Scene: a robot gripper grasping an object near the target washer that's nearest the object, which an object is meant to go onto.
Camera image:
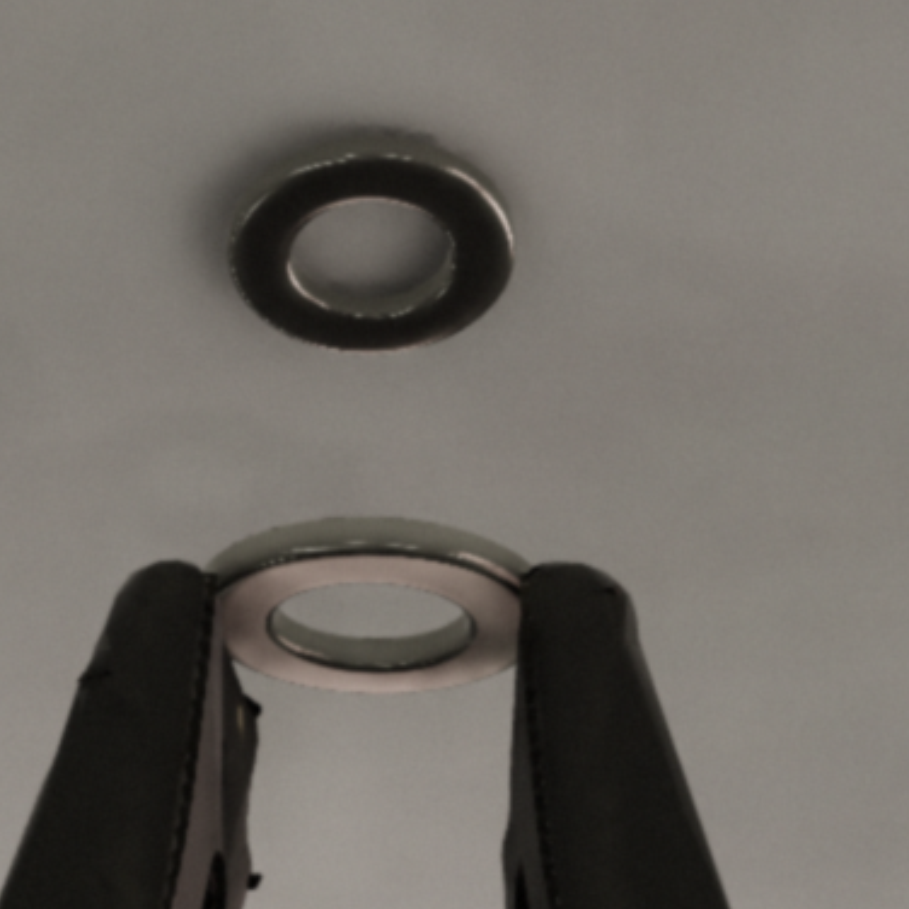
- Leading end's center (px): (371, 596)
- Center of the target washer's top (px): (370, 263)
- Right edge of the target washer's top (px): (517, 260)
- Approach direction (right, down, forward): [0.04, -0.75, 0.66]
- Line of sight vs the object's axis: 65 degrees
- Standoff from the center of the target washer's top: 28.8 mm
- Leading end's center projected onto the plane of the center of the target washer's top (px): (366, 234)
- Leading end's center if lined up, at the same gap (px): (375, 623)

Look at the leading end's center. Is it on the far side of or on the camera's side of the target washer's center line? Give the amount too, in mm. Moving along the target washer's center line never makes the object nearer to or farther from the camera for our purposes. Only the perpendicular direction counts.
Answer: 2.7 mm to the camera's side

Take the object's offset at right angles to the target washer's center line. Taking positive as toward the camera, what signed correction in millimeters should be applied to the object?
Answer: -2.7 mm

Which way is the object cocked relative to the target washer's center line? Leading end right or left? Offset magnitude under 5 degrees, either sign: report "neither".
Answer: neither

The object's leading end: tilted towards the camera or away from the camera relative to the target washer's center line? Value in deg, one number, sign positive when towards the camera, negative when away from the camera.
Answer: 8

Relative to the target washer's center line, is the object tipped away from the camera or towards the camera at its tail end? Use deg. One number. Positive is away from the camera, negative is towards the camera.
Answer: 8
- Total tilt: 9 degrees
